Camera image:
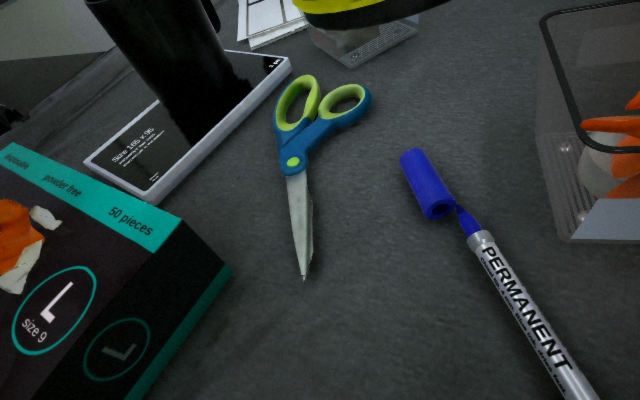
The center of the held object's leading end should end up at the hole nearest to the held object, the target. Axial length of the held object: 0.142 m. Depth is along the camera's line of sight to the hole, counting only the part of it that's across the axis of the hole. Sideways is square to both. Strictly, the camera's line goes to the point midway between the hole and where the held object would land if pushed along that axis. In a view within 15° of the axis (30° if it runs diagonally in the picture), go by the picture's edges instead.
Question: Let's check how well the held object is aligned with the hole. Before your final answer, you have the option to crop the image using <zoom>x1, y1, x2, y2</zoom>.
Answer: <zoom>420, 140, 520, 240</zoom>
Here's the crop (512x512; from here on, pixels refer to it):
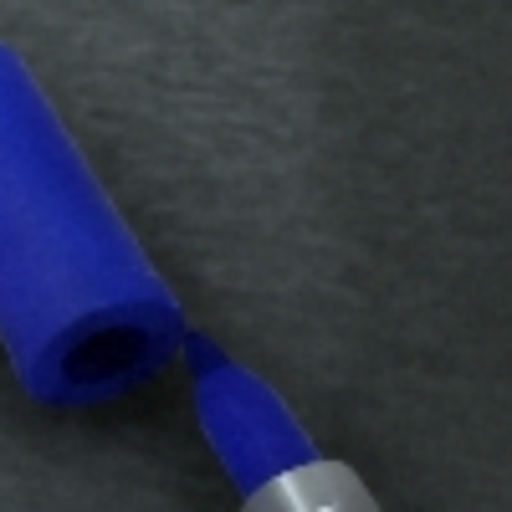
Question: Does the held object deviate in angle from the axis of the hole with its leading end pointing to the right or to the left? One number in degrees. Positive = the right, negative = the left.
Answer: -2
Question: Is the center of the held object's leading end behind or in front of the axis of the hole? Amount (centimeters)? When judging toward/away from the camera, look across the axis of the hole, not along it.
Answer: 0.0 cm
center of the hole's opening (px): x=105, y=355
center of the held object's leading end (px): x=189, y=334
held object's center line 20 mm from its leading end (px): x=280, y=476
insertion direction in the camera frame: [-0.20, -0.74, 0.64]
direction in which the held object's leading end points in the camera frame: [-0.21, -0.72, 0.66]
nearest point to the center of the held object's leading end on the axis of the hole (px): x=114, y=372
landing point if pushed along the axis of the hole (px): x=178, y=317
